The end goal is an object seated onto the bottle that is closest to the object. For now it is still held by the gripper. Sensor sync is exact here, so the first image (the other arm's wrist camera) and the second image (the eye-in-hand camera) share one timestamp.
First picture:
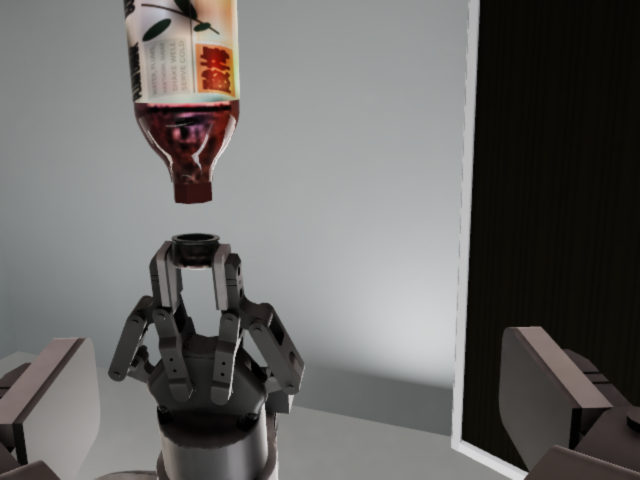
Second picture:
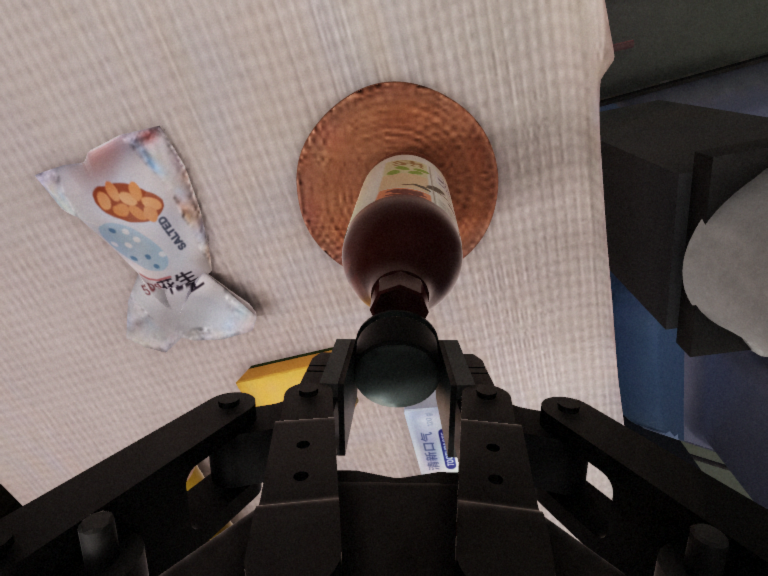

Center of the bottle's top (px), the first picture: [193, 200]
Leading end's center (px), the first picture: [195, 237]
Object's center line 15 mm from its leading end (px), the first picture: [196, 260]
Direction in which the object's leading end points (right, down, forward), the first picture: [0.02, -0.98, -0.18]
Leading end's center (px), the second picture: [397, 343]
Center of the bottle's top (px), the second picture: [399, 310]
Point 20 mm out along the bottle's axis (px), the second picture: [397, 338]
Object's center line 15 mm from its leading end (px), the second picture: [396, 372]
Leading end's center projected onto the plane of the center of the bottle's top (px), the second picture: [398, 311]
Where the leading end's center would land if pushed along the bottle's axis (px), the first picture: [193, 200]
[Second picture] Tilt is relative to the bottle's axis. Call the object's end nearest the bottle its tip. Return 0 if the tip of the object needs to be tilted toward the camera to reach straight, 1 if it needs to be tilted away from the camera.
1
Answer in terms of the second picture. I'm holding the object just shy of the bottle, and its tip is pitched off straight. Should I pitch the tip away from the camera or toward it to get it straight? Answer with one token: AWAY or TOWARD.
AWAY
